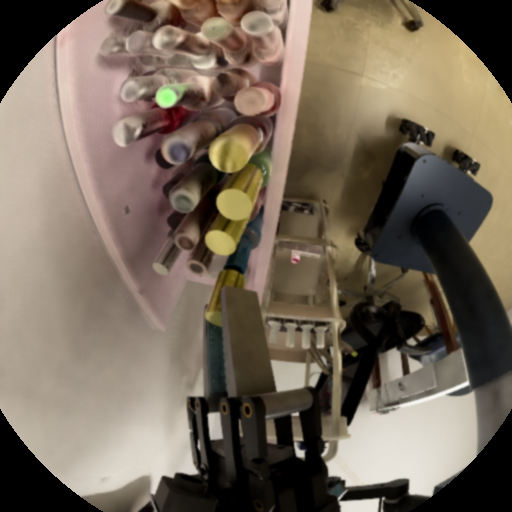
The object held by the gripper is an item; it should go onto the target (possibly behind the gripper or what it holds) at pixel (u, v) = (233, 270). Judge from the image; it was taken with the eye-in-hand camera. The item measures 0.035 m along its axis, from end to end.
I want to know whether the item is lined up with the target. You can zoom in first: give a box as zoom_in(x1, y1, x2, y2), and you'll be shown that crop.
zoom_in(190, 230, 290, 330)
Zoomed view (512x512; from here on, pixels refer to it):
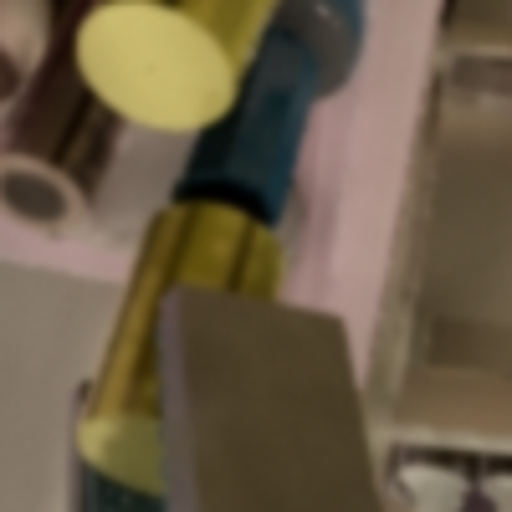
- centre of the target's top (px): [224, 209]
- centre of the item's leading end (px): [213, 251]
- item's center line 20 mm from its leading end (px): [181, 363]
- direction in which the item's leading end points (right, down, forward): [0.13, -0.66, 0.73]
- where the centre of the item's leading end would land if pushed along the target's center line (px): [219, 231]

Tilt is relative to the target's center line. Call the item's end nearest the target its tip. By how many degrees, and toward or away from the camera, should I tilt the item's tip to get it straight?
3 degrees, toward the camera.

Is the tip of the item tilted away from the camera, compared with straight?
Yes

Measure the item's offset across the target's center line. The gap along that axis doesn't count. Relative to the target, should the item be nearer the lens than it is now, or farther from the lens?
Nearer

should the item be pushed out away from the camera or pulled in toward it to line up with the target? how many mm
pulled in toward the camera, 5 mm
